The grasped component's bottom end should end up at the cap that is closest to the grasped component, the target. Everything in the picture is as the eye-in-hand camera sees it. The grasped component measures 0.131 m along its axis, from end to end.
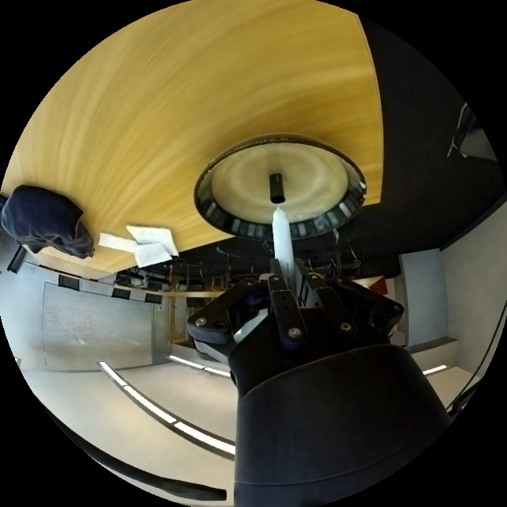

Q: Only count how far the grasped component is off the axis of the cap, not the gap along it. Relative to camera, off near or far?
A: Far
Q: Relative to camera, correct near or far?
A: Near
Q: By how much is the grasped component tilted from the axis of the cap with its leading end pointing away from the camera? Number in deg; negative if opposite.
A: +12
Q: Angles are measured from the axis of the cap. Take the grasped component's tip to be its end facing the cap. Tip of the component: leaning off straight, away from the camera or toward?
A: Away
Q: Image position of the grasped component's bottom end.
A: (278, 207)
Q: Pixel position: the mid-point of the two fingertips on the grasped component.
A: (284, 267)
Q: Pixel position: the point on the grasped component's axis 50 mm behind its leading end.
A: (282, 242)
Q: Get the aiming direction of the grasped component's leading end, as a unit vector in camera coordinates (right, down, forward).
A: [-0.01, -0.87, 0.49]
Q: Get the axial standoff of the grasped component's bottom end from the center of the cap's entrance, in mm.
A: 8 mm
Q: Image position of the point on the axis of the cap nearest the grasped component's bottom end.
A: (278, 205)
